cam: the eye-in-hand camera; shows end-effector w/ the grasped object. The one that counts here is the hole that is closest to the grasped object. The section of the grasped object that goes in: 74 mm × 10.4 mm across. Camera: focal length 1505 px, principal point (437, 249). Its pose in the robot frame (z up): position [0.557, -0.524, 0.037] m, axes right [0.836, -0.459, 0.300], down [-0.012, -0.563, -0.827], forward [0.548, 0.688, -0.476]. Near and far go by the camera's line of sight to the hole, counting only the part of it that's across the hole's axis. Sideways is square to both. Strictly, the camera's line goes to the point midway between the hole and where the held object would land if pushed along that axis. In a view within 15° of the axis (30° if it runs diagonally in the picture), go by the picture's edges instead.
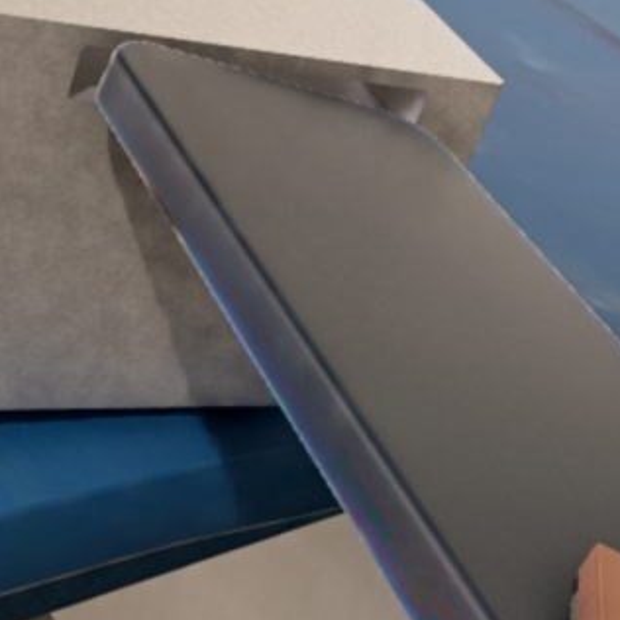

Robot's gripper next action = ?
Turn the grasped object 8° counterclockwise, as seen from its back end. Then guide it straight in.

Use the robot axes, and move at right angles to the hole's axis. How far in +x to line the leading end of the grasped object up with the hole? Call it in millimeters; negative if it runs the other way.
0.3

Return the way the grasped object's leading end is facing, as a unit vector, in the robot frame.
[0.00, 1.00, 0.00]

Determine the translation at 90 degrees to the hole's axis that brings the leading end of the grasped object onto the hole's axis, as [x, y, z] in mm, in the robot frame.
[0.3, 0.0, -0.2]
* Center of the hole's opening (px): (259, 94)
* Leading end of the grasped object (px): (263, 99)
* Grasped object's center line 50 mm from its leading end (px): (376, 246)
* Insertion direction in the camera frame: [-0.46, -0.56, 0.69]
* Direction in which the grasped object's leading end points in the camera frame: [-0.46, -0.56, 0.69]
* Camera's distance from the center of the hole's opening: 29.3 cm
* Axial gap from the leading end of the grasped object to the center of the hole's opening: 2.5 mm
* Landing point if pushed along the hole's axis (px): (258, 93)
